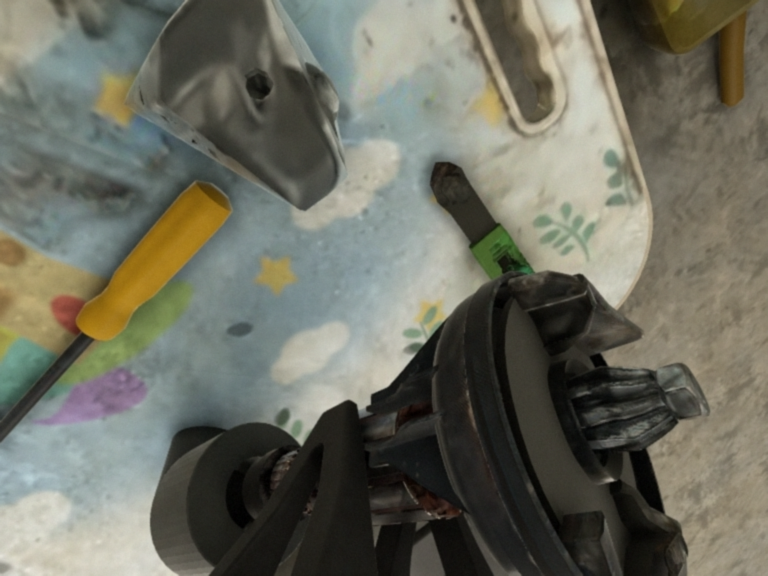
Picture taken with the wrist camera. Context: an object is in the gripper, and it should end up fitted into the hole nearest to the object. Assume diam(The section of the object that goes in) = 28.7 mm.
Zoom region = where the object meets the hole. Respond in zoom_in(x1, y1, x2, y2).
zoom_in(210, 316, 470, 576)
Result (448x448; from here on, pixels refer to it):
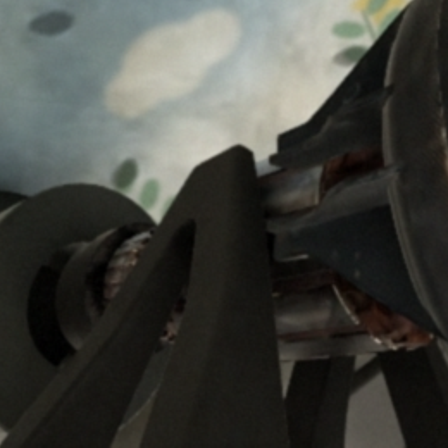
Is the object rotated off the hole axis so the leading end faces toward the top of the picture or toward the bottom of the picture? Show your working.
Leading end at (103, 296)
50 mm back along its center line: (228, 266)
If it were straight, that would be at (227, 256)
The difference has a component of 10.7 px toward the bottom of the picture
At about 5.23 px/mm, that's 10.7 / 5.23 = 2.0 mm
Its tail end leans asin(2.0 / 50) = 2° that way, so its leading end points toward the top of the picture
Final answer: Up
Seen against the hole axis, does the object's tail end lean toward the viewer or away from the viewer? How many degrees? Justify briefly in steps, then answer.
Leading end at (103, 296)
50 mm back along its center line: (228, 266)
If it were straight, that would be at (227, 256)
The difference has a component of 1.2 px toward the viewer
At about 3.84 px/mm, that's 1.2 / 3.84 = 0.3 mm
Its tail end leans asin(0.3 / 50) = 0° that way
Final answer: 0 degrees
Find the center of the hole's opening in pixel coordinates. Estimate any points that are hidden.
(83, 303)
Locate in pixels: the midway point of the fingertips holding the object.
(295, 197)
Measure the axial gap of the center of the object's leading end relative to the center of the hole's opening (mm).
10.1
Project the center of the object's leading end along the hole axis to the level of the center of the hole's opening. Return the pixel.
(83, 302)
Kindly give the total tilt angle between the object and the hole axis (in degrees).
2
